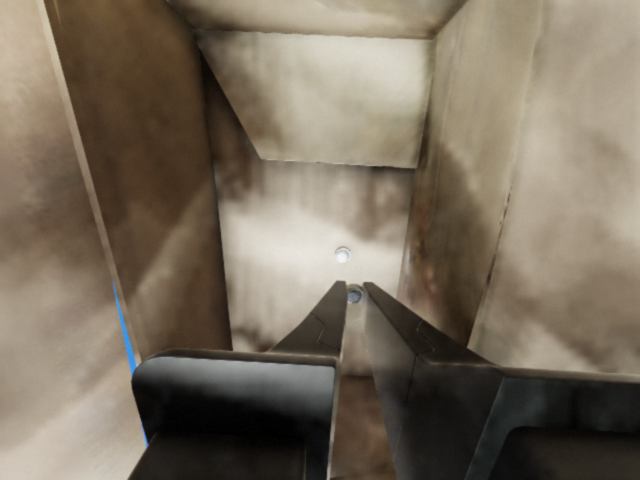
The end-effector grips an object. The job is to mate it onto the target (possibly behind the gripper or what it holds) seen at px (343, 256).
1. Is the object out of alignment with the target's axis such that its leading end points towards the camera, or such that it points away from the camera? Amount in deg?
Unclear from this view: somewhere between 32.0° towards and 4.0° away. I'd look again from closer, or from another side.

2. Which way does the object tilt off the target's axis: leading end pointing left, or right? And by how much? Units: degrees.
Unclear from this view: probably between 22.0° left and 12.0° right. A closer look or another angle would help.

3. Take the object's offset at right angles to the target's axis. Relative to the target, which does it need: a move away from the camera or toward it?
toward

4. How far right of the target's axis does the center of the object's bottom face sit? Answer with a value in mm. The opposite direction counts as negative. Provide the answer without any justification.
1

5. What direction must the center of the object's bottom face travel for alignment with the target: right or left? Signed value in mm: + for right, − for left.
-1

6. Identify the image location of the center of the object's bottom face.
[353, 291]

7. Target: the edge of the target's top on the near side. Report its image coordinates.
[341, 248]

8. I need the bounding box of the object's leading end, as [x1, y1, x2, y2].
[342, 283, 363, 299]

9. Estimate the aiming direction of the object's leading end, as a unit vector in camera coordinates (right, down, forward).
[0.04, -0.42, 0.91]

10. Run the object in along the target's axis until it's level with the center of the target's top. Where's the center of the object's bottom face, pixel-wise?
[347, 264]

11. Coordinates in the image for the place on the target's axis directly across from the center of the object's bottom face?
[347, 281]
